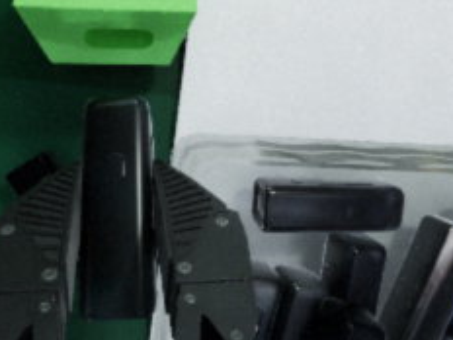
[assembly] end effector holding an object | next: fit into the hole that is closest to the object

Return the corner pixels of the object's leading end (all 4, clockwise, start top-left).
[85, 95], [144, 92], [148, 114], [96, 117]
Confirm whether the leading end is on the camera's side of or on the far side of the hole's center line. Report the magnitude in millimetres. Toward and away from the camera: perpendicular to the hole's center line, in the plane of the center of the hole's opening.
Hard to tell from this view: probably between 3 mm to the camera's side and 11 mm to the far side. A closer look or another angle would help.
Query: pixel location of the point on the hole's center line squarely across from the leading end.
[118, 105]
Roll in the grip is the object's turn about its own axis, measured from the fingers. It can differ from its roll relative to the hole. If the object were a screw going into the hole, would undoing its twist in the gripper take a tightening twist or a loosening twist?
It would take a tightening twist of 8 degrees.
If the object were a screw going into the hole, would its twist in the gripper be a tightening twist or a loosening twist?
It would be a loosening twist of 8 degrees.
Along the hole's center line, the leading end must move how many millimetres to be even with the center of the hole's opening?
34 mm
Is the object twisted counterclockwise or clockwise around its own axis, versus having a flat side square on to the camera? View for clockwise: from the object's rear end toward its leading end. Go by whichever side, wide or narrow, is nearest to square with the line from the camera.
counterclockwise
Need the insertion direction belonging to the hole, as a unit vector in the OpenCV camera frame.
[-0.01, -0.99, 0.10]
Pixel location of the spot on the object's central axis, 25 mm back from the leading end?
[119, 153]
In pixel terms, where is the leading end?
[118, 105]
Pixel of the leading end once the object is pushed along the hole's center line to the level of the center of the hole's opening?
[118, 39]
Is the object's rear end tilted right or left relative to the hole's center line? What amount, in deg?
0°
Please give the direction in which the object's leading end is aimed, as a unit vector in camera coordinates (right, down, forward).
[-0.05, -0.93, 0.35]
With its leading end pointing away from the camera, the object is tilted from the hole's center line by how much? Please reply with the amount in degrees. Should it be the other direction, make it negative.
+15
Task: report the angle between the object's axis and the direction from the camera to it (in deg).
67
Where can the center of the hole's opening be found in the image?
[119, 39]
